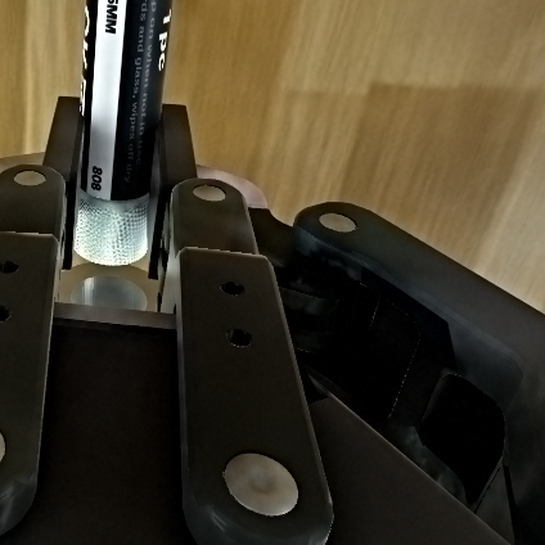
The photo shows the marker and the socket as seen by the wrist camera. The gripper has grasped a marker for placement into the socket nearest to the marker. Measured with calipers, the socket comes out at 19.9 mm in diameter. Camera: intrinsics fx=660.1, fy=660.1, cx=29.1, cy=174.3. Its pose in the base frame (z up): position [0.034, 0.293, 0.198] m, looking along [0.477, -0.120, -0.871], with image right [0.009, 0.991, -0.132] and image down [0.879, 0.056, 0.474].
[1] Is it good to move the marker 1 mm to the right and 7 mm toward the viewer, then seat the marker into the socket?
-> Not yet. That move goes the wrong way. Move the marker 1 mm to the right and 7 mm away from the viewer. Then push it straight in.
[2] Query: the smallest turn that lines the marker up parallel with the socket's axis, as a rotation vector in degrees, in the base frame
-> [0, 0, 1]
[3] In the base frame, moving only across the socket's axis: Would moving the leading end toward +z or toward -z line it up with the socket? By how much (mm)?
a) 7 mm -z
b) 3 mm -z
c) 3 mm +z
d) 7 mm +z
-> a
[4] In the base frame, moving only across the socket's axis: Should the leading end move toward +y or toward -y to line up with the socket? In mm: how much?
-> 1 mm +y
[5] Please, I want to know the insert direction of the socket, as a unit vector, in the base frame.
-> [1.00, 0.00, 0.00]
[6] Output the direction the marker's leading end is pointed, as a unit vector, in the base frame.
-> [1.00, -0.02, 0.01]
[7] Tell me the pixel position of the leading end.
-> (109,243)
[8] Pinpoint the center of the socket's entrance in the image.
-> (108,298)
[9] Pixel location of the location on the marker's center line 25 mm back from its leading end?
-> (117,149)
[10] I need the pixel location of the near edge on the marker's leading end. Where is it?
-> (107,266)
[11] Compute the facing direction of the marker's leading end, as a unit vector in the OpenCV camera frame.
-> [-0.01, 0.88, 0.47]
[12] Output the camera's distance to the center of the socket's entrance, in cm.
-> 17.8 cm
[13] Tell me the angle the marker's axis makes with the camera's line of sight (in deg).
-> 56
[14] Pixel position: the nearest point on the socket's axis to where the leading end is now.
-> (113,229)
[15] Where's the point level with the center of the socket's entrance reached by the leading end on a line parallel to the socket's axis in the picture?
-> (105,315)
